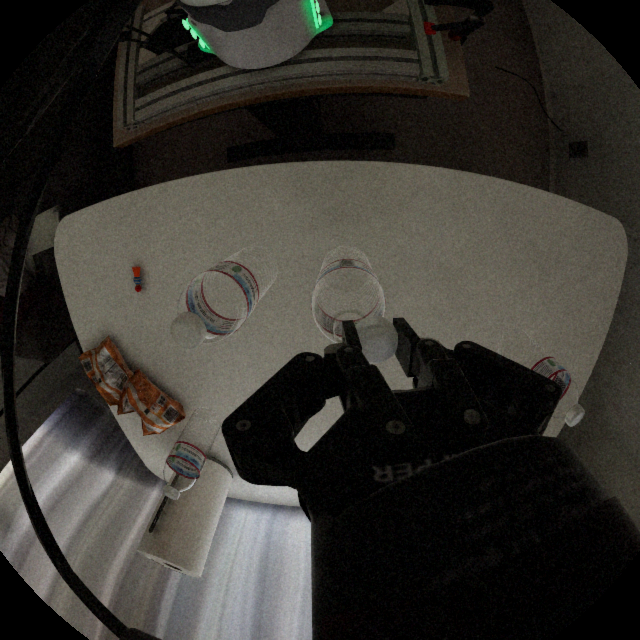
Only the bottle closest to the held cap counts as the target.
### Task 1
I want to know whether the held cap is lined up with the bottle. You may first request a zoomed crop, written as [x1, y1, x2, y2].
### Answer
[300, 250, 450, 400]
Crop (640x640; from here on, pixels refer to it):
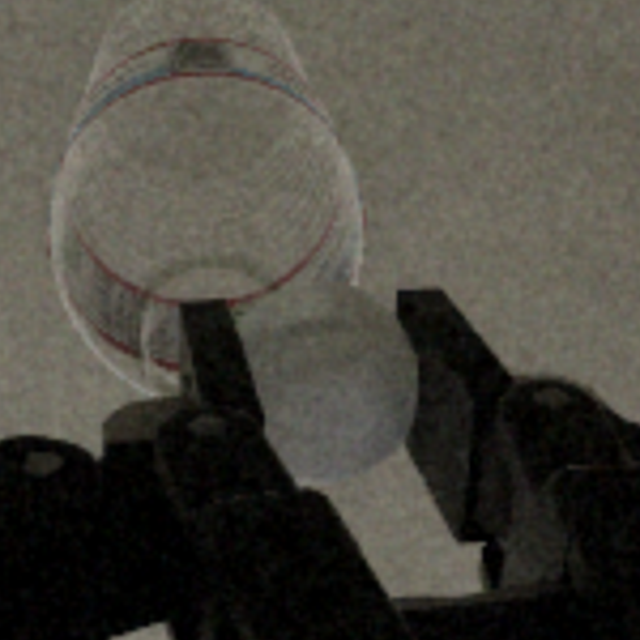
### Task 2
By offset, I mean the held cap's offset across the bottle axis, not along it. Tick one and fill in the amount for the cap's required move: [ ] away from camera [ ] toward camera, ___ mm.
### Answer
Away from camera, 1.7 mm
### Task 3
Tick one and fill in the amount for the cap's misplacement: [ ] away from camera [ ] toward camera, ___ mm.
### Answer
Toward camera, 1.7 mm
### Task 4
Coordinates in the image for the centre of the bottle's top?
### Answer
(215, 363)
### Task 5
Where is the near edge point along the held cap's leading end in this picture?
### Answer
(302, 281)
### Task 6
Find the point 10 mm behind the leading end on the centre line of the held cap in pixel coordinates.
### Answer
(327, 401)
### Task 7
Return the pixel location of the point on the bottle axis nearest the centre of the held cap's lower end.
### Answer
(217, 393)
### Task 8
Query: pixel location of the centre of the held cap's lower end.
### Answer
(314, 367)
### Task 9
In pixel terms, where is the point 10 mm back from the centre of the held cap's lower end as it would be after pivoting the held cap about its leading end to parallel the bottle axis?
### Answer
(322, 401)
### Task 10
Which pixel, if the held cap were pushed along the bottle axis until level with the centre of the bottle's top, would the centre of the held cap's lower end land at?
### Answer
(307, 339)
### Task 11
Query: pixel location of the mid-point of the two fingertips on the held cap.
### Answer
(308, 352)
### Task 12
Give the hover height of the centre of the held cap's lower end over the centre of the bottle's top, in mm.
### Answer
9.4
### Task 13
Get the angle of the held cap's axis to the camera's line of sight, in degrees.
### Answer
30
